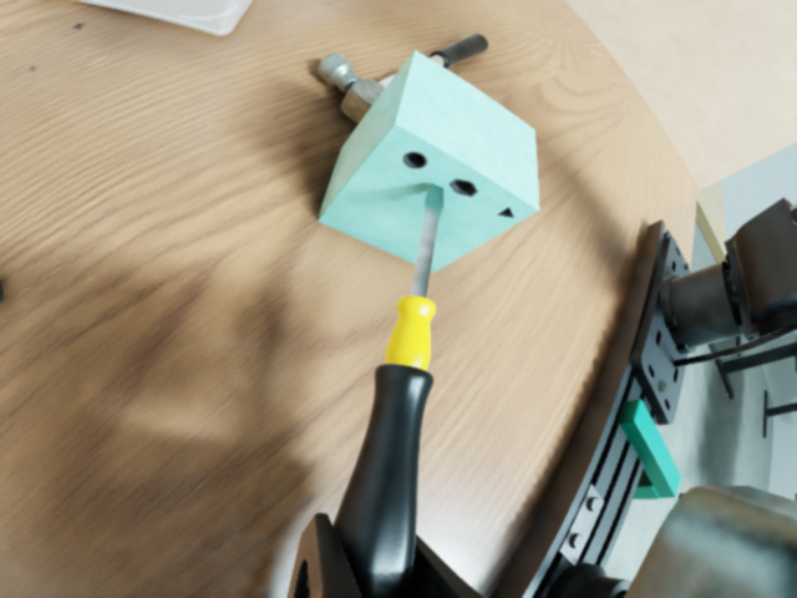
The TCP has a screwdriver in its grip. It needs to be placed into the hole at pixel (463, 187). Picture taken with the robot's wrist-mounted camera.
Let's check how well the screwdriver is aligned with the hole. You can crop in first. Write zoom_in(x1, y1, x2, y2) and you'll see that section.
zoom_in(380, 140, 510, 270)
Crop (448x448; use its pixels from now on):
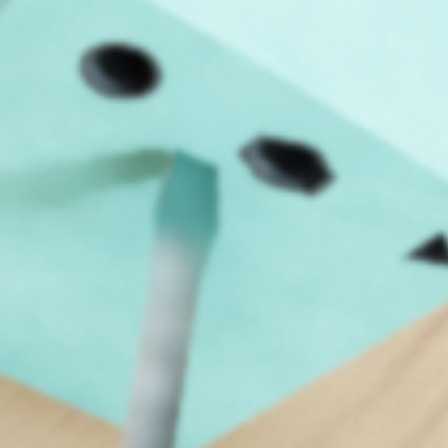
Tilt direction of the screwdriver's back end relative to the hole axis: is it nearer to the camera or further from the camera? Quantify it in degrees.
4 degrees further
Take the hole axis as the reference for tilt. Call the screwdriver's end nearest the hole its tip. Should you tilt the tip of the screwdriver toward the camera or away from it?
away
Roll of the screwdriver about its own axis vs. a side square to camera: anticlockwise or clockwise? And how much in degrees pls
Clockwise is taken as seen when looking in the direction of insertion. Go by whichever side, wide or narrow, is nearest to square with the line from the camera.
23 degrees clockwise
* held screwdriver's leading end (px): [196, 159]
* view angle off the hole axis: 49 degrees
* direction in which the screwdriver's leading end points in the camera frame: [0.18, -0.92, 0.35]
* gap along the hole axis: 1.2 mm
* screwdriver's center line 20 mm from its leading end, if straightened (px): [173, 310]
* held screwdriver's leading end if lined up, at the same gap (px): [287, 173]
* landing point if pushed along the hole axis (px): [197, 151]
